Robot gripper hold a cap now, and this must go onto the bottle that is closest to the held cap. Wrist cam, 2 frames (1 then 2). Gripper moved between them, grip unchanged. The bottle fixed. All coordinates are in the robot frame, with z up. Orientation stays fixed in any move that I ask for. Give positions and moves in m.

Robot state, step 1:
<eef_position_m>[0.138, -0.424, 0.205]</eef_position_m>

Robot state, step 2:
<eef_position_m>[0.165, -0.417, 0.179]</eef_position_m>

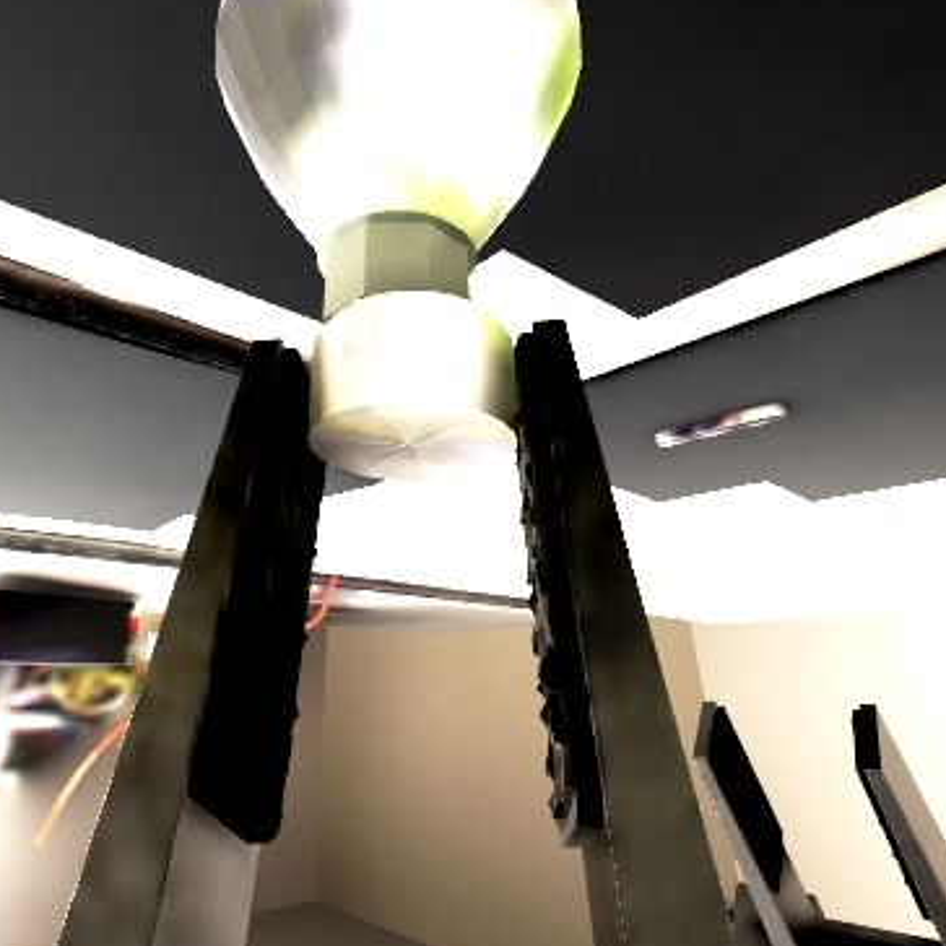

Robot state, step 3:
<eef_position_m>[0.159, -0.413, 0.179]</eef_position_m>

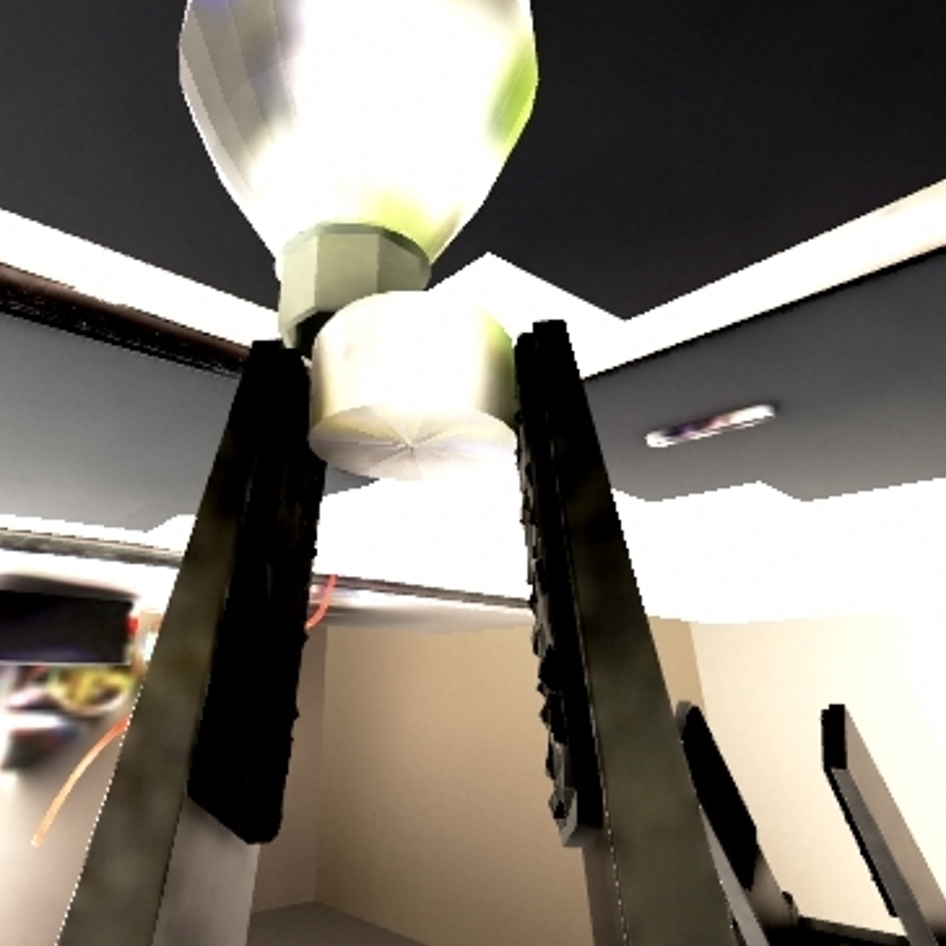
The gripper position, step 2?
[0.165, -0.417, 0.179]

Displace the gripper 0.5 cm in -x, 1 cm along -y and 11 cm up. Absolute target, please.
[0.154, -0.423, 0.289]
